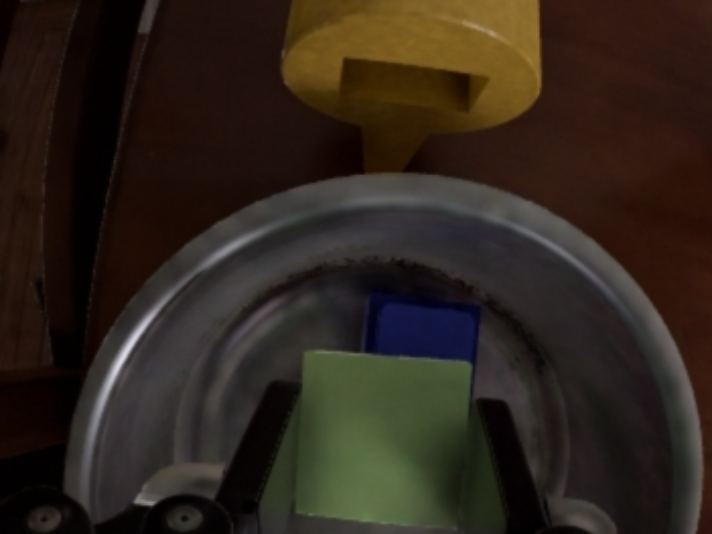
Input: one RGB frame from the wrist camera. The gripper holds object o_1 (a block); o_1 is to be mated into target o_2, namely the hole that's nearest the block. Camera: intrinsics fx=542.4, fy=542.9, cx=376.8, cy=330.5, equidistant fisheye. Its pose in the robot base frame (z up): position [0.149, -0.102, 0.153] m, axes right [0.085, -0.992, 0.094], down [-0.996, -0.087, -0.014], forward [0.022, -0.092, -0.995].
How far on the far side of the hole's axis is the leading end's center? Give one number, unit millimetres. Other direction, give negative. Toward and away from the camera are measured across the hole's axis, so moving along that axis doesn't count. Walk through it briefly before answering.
Leading end at [391, 356], hole at [409, 86]
Gap along the axis ≈ 61.3 mm
Pushed straight in, it lands at [413, 76]
Its miss has a component of 9.9 px toward the camera
Scale that way ≈ 2.01 px/mm
Offset = 9.9 / 2.01 = 4.9 mm
Answer: -4.9
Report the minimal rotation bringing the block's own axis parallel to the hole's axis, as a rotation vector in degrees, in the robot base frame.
[0, -1, -1]
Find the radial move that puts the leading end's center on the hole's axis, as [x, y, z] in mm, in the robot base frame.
[0.0, 0.1, -5.0]
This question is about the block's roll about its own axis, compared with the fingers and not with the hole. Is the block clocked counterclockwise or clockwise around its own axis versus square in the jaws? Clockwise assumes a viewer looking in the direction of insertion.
counterclockwise
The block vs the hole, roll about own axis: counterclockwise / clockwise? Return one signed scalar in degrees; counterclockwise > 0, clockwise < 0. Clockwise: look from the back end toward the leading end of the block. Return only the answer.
11
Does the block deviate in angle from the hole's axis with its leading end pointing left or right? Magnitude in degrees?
left, 1 deg
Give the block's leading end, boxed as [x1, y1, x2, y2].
[303, 350, 472, 363]
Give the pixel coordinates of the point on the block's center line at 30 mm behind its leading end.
[380, 501]
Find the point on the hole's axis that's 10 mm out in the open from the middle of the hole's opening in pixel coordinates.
[406, 125]
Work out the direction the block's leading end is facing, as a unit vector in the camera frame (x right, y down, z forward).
[0.07, -1.00, 0.03]
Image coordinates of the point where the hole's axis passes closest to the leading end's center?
[387, 355]
